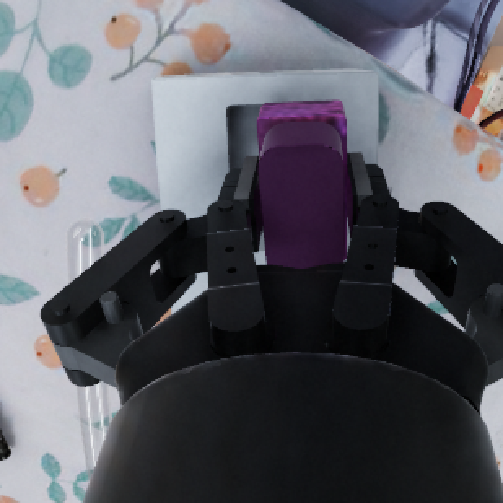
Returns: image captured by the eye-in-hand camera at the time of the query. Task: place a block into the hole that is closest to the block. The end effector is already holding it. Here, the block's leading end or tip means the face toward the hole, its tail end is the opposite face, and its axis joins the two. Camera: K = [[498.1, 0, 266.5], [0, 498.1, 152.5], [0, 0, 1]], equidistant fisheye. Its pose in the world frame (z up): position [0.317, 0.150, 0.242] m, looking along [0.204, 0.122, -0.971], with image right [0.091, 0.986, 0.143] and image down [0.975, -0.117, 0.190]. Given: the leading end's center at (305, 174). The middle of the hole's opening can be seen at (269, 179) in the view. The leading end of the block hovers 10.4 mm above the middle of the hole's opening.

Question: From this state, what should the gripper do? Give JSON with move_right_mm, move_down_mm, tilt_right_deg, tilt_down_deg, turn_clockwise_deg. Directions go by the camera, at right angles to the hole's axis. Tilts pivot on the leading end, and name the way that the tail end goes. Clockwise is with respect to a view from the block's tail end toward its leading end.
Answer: {"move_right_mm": -13.5, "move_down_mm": 4.3, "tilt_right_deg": 13, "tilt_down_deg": -12, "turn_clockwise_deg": 3}
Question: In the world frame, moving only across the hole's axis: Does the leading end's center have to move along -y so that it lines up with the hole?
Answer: Yes
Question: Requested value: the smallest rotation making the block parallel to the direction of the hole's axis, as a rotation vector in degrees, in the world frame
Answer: [-14, -11, 0]
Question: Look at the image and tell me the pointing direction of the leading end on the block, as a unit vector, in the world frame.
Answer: [-0.19, 0.24, -0.95]
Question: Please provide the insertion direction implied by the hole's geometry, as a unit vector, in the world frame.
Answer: [0.00, 0.00, -1.00]
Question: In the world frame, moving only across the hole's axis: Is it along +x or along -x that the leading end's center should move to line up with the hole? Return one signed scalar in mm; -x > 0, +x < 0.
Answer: -3.1
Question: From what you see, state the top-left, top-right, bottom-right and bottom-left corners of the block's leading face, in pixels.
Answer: (260, 102), (343, 99), (344, 237), (271, 239)
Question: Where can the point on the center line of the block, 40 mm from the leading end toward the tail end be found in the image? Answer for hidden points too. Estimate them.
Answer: (303, 224)
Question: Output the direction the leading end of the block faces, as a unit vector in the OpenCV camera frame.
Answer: [0.08, -0.39, 0.92]
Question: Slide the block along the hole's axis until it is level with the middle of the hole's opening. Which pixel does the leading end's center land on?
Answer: (300, 168)
